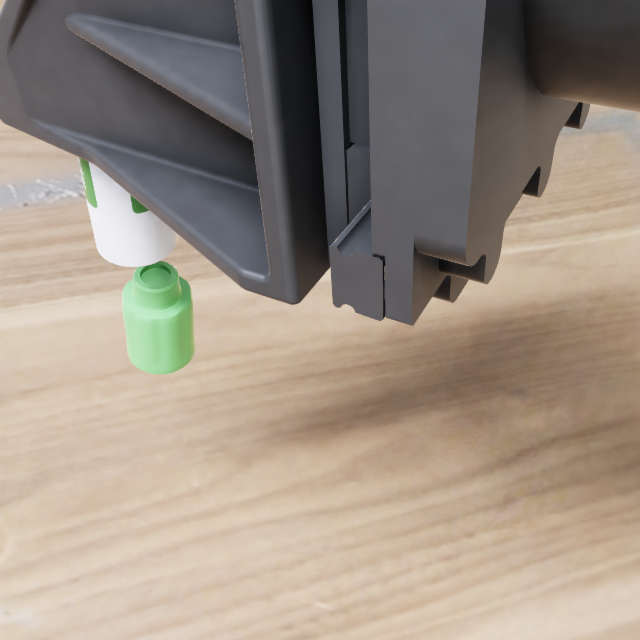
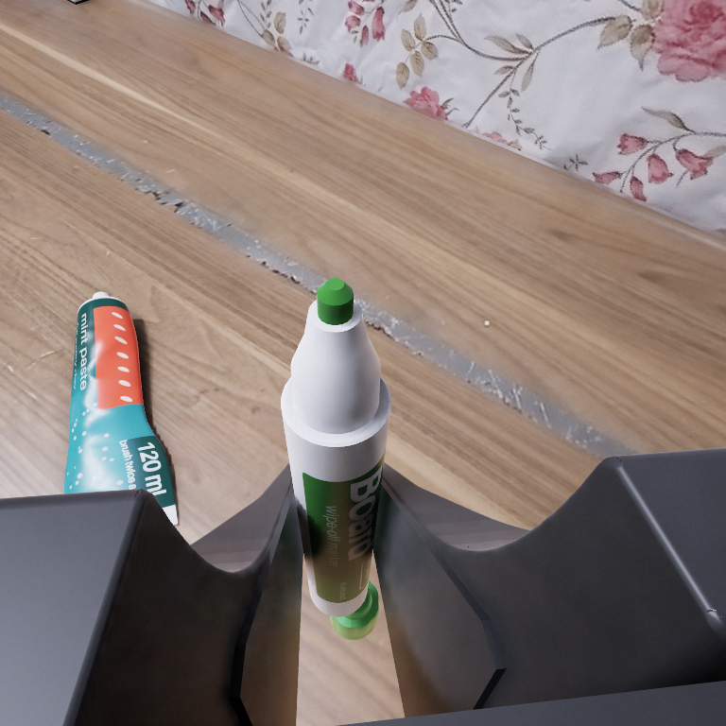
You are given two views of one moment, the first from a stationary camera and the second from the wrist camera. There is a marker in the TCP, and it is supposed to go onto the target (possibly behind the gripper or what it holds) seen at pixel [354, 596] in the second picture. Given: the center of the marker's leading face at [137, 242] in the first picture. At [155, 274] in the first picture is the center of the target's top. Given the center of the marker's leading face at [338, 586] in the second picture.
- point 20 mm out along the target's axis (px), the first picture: [149, 208]
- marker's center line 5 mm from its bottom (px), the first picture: [134, 224]
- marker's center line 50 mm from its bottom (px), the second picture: [337, 513]
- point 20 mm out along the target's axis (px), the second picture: [354, 580]
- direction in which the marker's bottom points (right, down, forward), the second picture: [-0.03, 0.65, 0.76]
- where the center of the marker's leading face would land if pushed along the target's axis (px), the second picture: [339, 596]
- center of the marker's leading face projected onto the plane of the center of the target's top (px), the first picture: [142, 286]

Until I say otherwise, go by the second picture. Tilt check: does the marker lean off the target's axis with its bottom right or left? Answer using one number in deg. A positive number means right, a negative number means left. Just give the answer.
-1

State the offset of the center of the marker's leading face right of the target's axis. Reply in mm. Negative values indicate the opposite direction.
-4.7

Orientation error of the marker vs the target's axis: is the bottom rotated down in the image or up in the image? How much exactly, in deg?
down, 5°

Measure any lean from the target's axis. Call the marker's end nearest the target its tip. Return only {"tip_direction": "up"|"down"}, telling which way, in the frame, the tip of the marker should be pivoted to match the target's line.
{"tip_direction": "up"}
